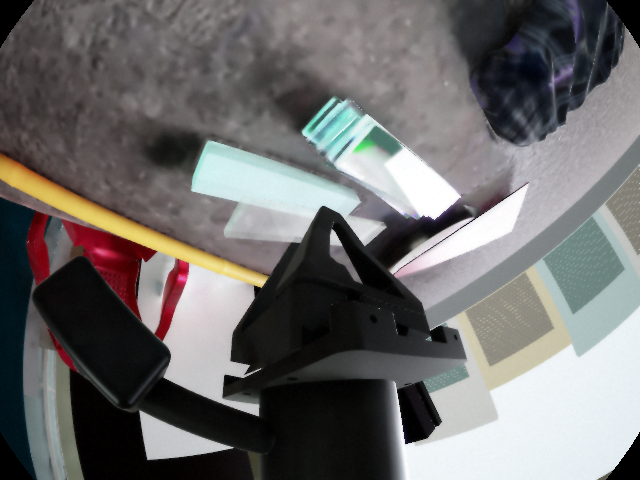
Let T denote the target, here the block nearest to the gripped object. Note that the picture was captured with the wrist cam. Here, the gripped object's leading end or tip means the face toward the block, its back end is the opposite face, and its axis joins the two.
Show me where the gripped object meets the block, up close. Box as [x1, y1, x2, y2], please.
[80, 10, 410, 340]
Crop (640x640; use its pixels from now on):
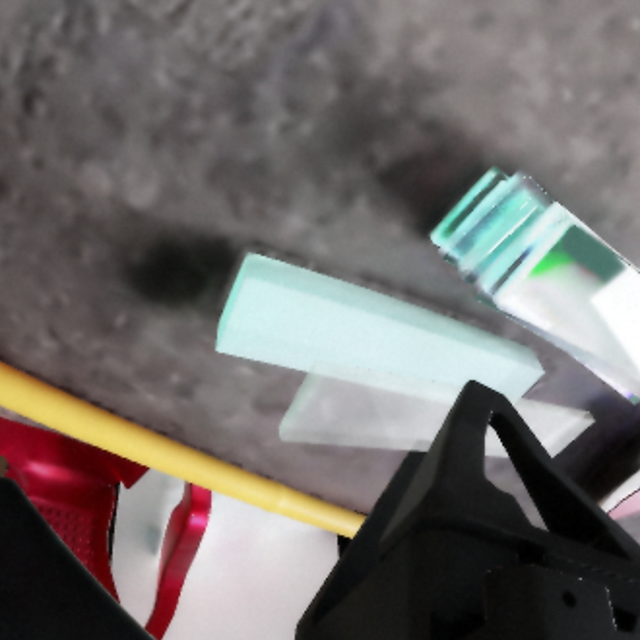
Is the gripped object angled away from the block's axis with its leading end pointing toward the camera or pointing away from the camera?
toward
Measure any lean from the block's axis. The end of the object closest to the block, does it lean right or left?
It leans left.
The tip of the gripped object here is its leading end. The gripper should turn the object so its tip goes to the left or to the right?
So the tip goes to the right.
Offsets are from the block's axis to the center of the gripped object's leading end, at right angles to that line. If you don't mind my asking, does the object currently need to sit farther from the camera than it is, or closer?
closer
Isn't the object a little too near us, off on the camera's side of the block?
No
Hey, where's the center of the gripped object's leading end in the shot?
(461, 417)
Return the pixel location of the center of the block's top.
(399, 360)
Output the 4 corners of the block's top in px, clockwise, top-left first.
(244, 274), (546, 371), (501, 419), (214, 352)
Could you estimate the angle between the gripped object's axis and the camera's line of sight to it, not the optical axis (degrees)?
58.7
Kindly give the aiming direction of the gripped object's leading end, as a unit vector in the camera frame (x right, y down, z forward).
[-0.36, -0.81, 0.47]
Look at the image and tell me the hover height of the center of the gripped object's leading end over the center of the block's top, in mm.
24.2
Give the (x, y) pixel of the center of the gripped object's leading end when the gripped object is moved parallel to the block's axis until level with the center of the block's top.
(442, 366)
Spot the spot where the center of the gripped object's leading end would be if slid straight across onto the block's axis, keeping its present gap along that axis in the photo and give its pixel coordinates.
(414, 412)
